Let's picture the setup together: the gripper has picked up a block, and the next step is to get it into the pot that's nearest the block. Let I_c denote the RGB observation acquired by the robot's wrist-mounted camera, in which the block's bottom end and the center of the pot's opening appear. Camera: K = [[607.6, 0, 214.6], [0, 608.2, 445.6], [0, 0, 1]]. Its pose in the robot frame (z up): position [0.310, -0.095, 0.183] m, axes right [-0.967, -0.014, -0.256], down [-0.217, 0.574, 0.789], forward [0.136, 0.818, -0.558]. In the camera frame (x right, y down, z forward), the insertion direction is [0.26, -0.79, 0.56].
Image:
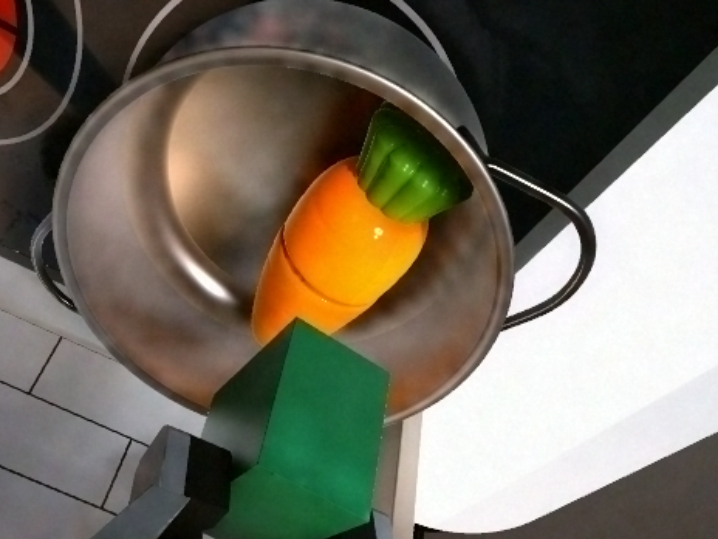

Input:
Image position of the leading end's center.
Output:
(295, 384)

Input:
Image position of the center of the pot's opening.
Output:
(265, 298)

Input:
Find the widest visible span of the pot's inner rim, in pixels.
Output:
446 px

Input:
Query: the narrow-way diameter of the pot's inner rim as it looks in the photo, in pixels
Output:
358 px

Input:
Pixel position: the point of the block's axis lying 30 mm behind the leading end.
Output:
(268, 491)

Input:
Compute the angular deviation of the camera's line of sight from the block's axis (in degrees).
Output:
52°

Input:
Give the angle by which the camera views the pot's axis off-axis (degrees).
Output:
42°

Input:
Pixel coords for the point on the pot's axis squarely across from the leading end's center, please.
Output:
(241, 372)

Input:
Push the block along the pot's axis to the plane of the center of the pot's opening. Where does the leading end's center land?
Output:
(314, 308)

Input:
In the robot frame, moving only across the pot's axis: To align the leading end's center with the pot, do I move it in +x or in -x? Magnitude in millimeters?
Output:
+x, 13.5 mm

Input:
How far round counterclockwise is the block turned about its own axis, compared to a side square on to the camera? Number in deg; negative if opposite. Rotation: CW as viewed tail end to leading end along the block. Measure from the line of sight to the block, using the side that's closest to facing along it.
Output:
-26

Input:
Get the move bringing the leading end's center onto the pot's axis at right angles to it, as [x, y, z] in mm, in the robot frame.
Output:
[13.5, -0.3, 0.0]

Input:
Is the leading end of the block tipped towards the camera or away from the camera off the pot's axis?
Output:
Towards

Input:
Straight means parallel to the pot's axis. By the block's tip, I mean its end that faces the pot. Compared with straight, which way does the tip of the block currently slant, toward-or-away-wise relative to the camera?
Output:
Toward the camera

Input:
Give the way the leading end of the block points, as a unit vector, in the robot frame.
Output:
[0.00, -0.07, -1.00]

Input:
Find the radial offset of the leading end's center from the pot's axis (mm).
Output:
13.5 mm
